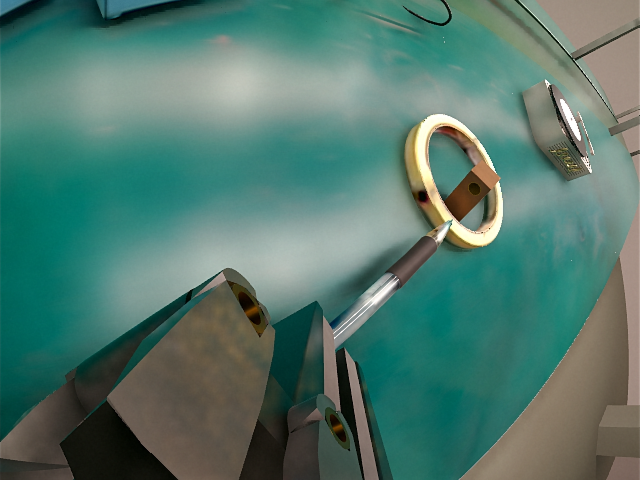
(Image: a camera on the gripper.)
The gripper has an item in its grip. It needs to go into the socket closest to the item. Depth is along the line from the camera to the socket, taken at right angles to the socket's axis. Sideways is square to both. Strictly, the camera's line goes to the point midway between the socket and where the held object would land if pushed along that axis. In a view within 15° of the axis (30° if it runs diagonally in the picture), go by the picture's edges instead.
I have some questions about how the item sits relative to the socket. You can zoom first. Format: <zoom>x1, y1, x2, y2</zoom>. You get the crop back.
<zoom>400, 160, 500, 260</zoom>
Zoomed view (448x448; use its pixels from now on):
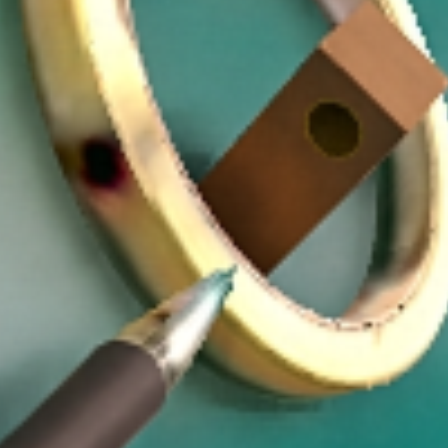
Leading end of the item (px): [235, 267]
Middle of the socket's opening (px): [333, 129]
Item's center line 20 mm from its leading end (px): [157, 348]
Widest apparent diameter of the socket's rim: 59 px
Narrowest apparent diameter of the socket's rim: 48 px
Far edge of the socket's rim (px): [317, 146]
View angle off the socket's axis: 32 degrees
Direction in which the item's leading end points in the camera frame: [0.70, -0.48, 0.53]
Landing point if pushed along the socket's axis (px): [314, 184]
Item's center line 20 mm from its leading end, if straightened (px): [155, 349]
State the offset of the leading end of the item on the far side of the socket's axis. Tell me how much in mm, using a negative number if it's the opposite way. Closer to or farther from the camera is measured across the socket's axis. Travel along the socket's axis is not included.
+8
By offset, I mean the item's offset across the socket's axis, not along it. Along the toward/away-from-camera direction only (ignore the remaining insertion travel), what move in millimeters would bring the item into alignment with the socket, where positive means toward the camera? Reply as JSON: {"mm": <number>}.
{"mm": 8}
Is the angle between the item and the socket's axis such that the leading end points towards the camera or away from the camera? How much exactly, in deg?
1 degree away
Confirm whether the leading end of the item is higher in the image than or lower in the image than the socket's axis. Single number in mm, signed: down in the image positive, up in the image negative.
+3
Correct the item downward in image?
No
